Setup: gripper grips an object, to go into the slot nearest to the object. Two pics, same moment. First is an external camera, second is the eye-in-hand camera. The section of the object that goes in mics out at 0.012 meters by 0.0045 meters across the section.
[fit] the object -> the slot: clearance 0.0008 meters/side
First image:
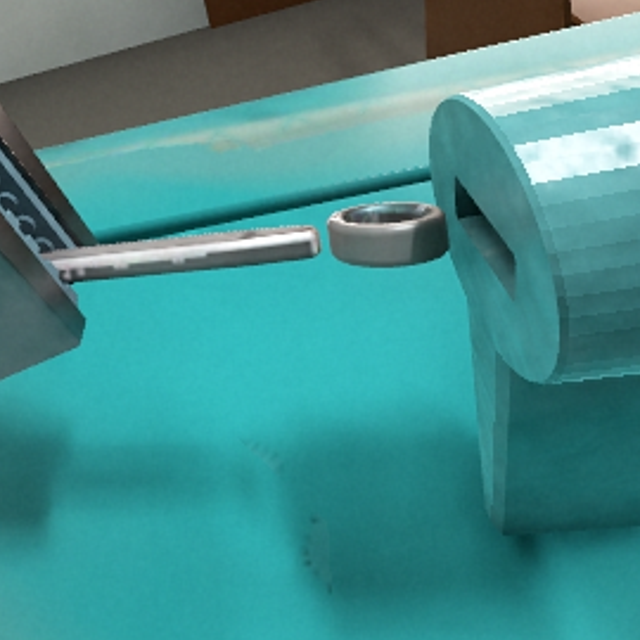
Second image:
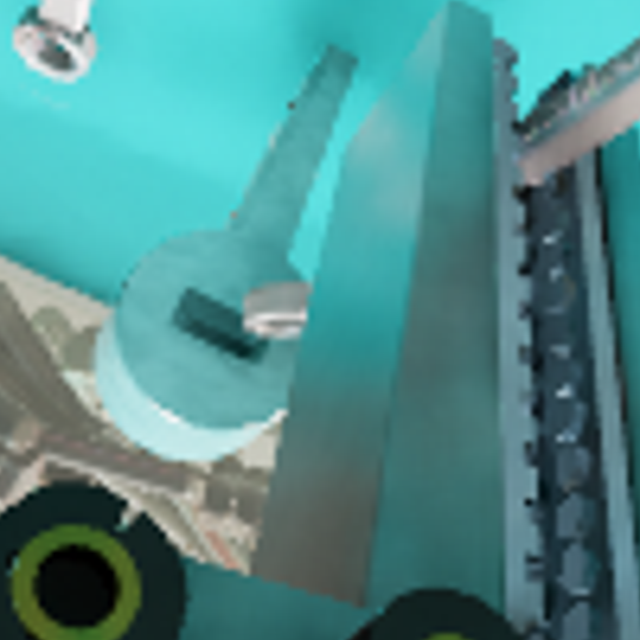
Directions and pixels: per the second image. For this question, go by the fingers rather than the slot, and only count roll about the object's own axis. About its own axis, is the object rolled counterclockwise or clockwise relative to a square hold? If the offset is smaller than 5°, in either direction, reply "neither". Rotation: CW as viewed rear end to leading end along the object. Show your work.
Across its leading end, its midline runs from (273, 303) to (274, 335)
Square in the fingers, that would run from (278, 304) to (270, 334)
So it's rolled about 18° counterclockwise
=> Counterclockwise
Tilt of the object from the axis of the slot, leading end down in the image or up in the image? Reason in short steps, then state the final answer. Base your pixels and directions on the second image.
Leading end at (274, 319)
50 mm back along its center line: (438, 208)
If it were straight, that would be at (407, 176)
The difference has a component of 26.9 px down in the image
At about 8.97 px/mm, that's 26.9 / 8.97 = 3.0 mm
Its rear end leans asin(3.0 / 50) = 3° that way, so its leading end points up in the image
=> Up
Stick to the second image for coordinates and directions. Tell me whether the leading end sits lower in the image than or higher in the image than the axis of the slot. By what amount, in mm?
1.4 mm higher
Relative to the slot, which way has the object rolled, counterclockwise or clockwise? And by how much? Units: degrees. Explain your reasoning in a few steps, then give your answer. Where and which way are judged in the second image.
Across its leading end, its midline runs from (273, 303) to (274, 335)
Matched to the slot, that would run from (280, 305) to (268, 333)
So it's rolled about 25° counterclockwise
=> 25° counterclockwise
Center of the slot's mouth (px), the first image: (482, 234)
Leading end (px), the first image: (445, 227)
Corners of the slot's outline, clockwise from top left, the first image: (454, 173), (515, 256), (515, 304), (455, 216)
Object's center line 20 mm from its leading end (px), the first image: (260, 245)
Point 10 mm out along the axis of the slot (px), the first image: (377, 252)
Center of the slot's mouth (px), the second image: (222, 326)
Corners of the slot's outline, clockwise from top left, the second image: (185, 286), (274, 328), (258, 366), (167, 324)
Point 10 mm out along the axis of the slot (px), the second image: (240, 304)
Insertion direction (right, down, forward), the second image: [-0.35, 0.38, 0.86]
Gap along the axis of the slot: 1.3 mm
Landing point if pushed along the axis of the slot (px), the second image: (271, 322)
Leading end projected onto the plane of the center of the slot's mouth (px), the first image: (458, 225)
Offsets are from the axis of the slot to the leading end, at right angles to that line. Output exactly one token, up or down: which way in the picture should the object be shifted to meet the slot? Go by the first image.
down
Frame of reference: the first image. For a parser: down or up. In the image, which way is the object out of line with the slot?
up
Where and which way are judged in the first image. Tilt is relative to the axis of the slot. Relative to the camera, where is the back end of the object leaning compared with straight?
Away from the camera
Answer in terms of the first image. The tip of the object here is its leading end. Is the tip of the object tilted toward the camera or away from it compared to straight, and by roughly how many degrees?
Toward the camera, 2°
